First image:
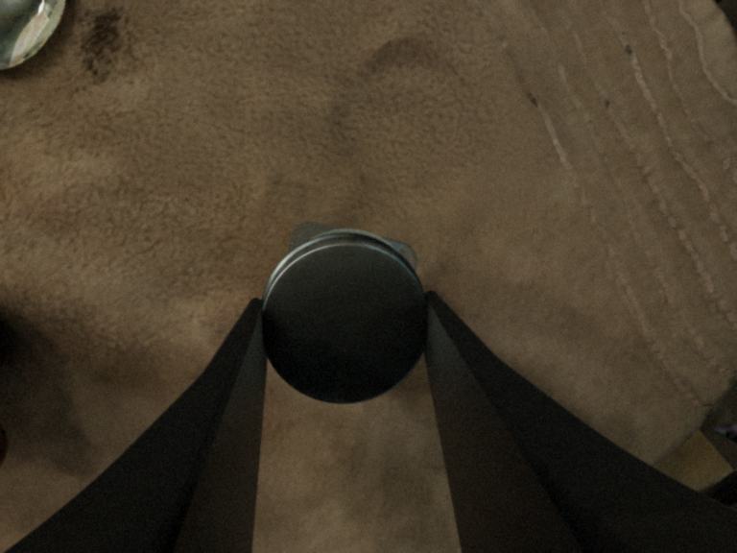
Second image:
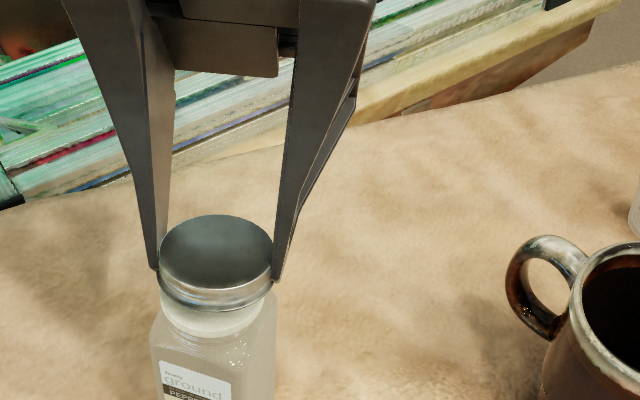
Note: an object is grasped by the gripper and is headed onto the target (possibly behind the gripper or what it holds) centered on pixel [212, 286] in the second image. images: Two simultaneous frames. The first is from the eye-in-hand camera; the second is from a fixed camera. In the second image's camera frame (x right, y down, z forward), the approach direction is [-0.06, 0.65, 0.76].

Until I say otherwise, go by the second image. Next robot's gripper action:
Swing the object's back end 2.3 deg left and 11.5 deg closer to the camera, pivoting on its leading end. Move the object 2.0 mm left and 3.6 mm closer to the camera. Then guide it straight on.

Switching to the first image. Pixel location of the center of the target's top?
(347, 298)

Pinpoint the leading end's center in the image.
(344, 314)

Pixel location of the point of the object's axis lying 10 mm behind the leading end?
(345, 325)

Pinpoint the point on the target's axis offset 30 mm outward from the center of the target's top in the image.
(353, 305)

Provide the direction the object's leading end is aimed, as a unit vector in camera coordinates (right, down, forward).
[-0.08, -0.21, 0.97]

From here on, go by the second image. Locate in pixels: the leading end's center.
(216, 271)

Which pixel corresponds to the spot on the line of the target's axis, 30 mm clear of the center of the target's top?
(209, 236)

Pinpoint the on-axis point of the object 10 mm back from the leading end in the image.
(216, 250)

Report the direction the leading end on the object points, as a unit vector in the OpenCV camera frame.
[-0.08, 0.79, 0.61]

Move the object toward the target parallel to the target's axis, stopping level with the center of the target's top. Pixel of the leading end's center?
(217, 278)

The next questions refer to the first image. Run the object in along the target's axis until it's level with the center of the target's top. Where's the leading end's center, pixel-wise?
(343, 312)

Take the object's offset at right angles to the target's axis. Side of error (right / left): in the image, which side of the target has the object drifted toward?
Left

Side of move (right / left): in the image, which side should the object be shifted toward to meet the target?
Right
